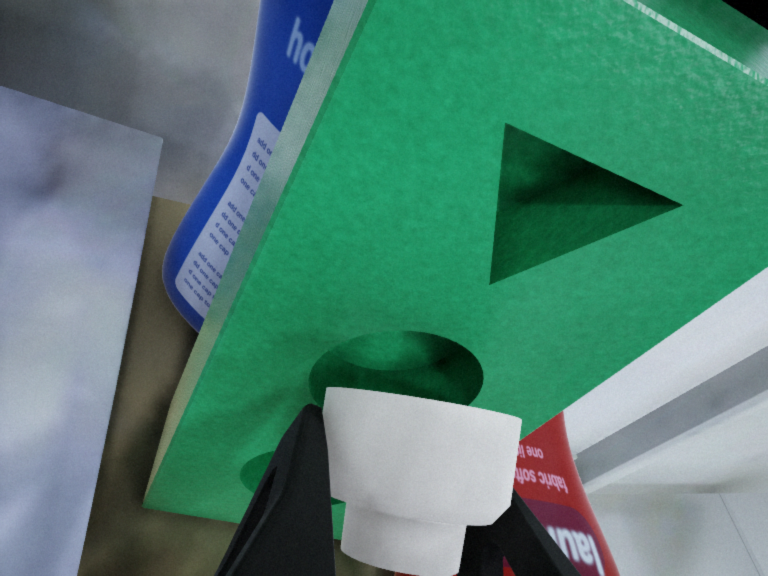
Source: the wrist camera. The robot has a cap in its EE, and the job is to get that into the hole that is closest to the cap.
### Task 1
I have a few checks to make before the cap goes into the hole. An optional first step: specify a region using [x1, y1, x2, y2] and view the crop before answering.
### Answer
[160, 106, 630, 576]
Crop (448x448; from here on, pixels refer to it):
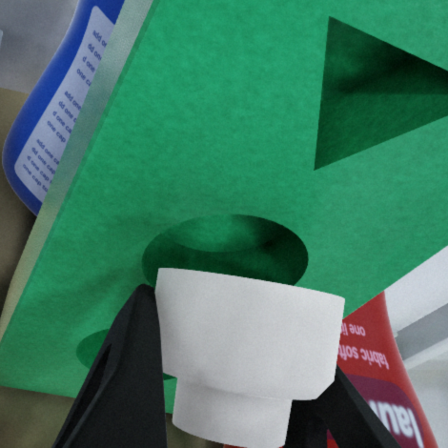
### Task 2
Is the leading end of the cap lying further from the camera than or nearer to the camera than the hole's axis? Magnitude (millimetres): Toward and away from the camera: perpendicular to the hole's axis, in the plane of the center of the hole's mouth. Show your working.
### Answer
Leading end at x=249, y=283, hole at x=224, y=266
Gap along the axis ≈ 13.6 mm
Pushed straight in, it lands at x=247, y=237
Its miss has a component of 28.4 px nearer to the camera
Scale that way ≈ 2.07 px/mm
Offset = 28.4 / 2.07 = 13.7 mm
=> 13.7 mm nearer
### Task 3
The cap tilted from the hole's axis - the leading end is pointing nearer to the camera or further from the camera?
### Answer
Nearer
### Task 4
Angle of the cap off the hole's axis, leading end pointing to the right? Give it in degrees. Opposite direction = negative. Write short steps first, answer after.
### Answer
Leading end at x=249, y=283
30 mm back along its center line: x=229, y=414
If it were straight, that would be at x=255, y=412
The difference has a component of 25.8 px to the left
At about 4.59 px/mm, that's 25.8 / 4.59 = 5.6 mm
Its rear end leans asin(5.6 / 30) = 11° that way, so its leading end points to the right
=> 11
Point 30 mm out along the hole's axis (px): x=225, y=373
